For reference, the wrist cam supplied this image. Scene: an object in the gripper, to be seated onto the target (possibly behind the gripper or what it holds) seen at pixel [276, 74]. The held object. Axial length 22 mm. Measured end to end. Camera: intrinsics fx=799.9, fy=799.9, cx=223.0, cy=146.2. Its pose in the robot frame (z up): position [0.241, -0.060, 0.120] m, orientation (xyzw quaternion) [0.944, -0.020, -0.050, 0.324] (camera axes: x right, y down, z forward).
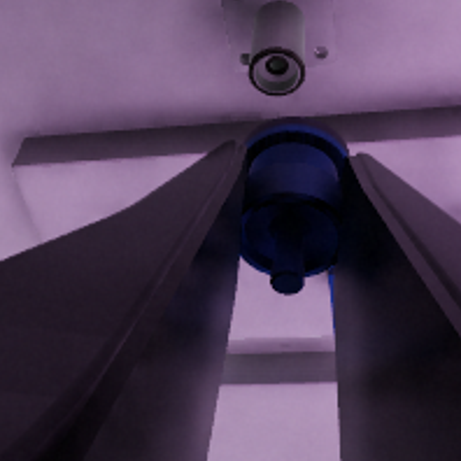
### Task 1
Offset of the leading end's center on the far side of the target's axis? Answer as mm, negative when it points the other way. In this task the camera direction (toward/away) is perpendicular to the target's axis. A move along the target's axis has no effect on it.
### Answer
1.7
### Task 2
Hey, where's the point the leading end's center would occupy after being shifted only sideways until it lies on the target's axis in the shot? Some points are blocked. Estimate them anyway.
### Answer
[272, 149]
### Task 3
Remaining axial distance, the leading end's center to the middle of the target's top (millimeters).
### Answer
17.7 mm
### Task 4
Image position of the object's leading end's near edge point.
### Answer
[296, 113]
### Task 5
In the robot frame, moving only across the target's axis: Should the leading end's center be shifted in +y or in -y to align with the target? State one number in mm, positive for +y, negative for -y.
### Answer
1.9
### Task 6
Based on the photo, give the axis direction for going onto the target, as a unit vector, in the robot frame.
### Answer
[0.00, 0.00, -1.00]
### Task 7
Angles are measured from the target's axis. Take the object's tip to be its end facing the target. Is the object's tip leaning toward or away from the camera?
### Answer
It's leaning away from the camera.
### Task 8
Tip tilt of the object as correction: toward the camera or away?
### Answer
As correction, the tip should be tilted 2° toward the camera.
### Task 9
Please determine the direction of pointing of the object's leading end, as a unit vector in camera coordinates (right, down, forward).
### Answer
[0.10, -0.59, 0.80]
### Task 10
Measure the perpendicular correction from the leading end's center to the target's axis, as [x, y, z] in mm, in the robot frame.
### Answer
[-2.7, 1.9, 0.0]
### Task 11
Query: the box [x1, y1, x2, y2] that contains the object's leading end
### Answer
[238, 113, 350, 202]
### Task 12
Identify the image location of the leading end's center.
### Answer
[293, 160]
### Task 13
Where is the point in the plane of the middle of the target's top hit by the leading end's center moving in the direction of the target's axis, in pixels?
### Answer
[295, 84]
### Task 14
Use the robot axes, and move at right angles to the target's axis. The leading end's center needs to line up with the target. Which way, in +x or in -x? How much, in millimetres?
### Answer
-x, 2.7 mm
